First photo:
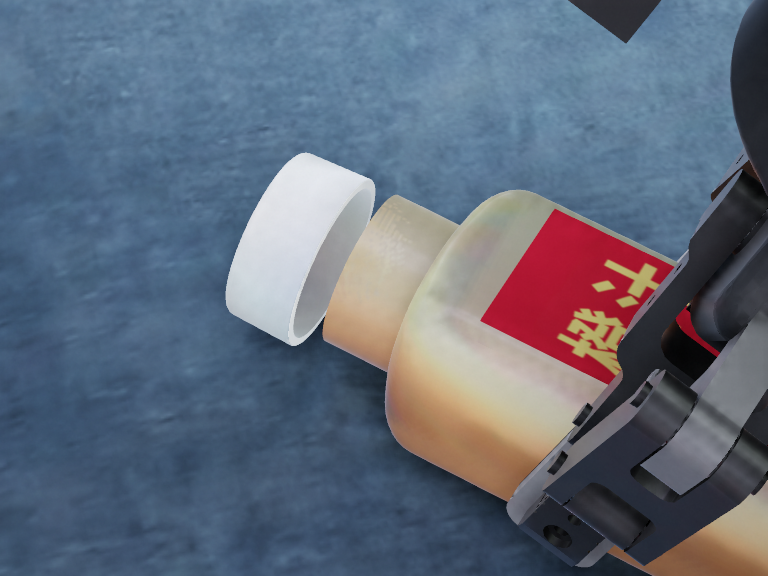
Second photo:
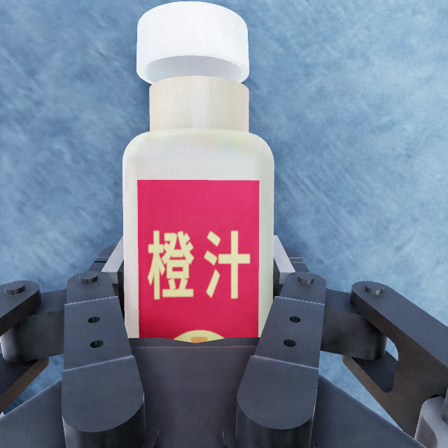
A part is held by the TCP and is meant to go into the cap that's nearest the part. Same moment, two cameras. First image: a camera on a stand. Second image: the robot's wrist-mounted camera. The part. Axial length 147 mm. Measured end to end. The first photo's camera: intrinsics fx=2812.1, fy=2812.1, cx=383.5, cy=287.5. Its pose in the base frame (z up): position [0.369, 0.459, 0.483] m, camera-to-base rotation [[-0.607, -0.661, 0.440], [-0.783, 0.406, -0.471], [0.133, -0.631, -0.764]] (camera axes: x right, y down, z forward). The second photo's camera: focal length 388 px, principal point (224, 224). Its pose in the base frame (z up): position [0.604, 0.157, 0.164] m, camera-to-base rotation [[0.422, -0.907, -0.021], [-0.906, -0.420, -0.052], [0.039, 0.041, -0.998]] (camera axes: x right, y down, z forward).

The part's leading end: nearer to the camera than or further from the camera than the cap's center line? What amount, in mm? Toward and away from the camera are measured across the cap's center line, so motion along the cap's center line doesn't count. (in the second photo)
Nearer, 0.3 mm
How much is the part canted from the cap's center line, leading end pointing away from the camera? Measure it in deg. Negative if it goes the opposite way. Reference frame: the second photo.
-1
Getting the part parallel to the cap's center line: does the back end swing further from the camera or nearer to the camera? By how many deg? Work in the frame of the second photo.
Nearer, 1 deg
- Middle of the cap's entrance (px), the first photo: (332, 263)
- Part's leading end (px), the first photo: (362, 268)
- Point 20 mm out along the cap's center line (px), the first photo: (415, 302)
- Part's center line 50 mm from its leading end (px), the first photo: (570, 371)
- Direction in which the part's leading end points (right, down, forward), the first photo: [-0.88, -0.44, 0.19]
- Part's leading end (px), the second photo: (199, 91)
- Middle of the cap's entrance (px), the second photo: (193, 74)
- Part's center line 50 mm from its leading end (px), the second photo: (200, 231)
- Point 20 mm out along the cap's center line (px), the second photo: (194, 131)
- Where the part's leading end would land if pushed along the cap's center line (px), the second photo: (199, 74)
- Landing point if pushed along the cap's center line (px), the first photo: (337, 256)
